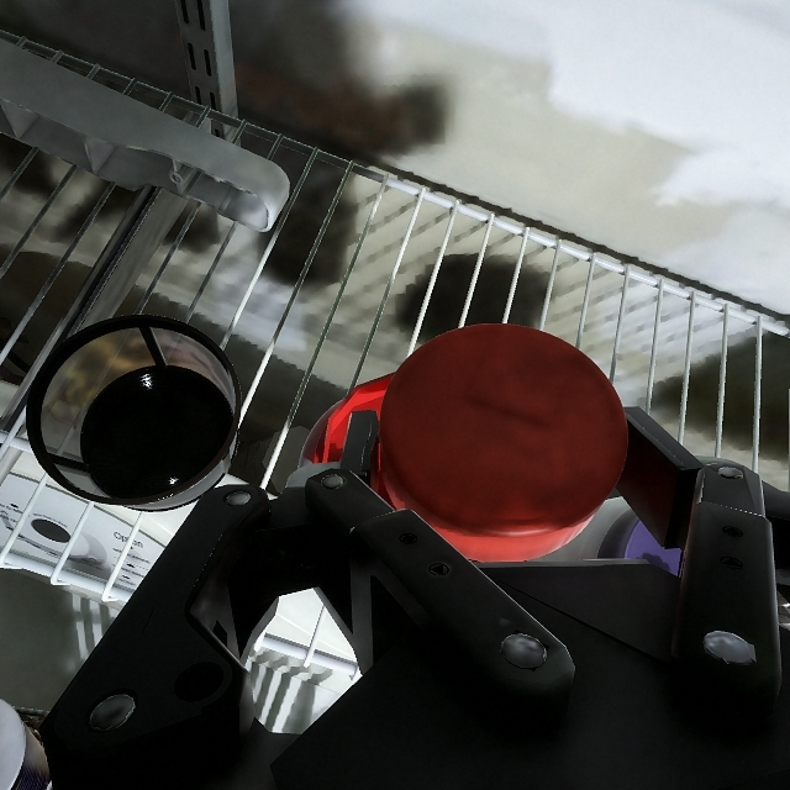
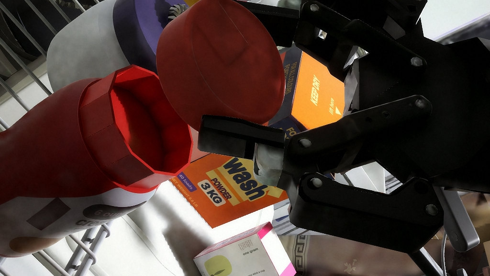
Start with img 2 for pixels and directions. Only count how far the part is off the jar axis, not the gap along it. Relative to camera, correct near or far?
Near
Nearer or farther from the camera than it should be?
farther
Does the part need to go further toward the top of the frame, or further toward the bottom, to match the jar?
Further toward the bottom
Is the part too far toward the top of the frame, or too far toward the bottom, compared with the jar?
Too far toward the top
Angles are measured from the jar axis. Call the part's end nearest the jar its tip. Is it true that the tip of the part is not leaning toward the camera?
Yes
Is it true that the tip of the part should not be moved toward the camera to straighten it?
No
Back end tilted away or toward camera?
toward
